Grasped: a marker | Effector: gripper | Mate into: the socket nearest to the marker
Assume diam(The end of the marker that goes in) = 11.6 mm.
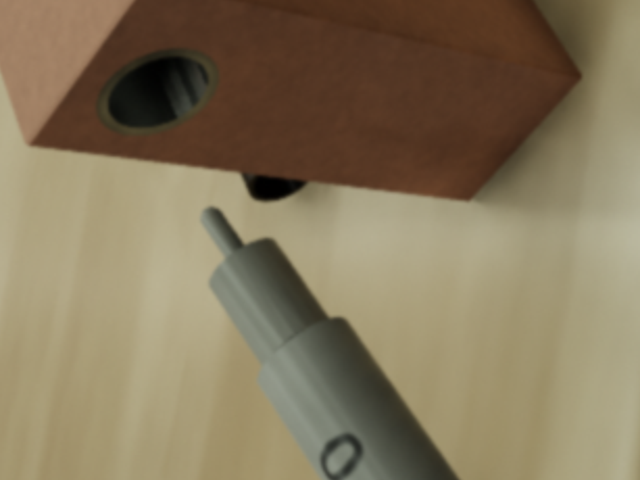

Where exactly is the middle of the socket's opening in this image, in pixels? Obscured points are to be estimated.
(158, 92)

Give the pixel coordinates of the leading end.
(205, 209)

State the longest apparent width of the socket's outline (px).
106 px

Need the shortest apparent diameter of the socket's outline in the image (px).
64 px

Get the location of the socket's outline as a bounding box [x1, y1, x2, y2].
[107, 56, 207, 127]

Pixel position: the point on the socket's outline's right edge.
(207, 72)

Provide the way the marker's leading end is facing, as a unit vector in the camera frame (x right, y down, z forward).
[-0.58, -0.69, 0.44]

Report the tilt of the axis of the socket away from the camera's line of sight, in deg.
52°

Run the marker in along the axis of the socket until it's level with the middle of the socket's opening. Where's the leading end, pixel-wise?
(152, 82)

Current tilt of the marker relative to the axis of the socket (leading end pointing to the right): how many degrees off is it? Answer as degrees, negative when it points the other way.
-10

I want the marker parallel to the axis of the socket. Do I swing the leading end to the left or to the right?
right

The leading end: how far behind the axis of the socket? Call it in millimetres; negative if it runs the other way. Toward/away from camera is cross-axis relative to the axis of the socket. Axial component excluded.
-2.4

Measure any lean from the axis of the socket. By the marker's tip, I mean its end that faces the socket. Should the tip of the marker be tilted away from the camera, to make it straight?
Yes

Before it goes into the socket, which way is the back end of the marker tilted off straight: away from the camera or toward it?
The back end is tilted 7° away from the camera.
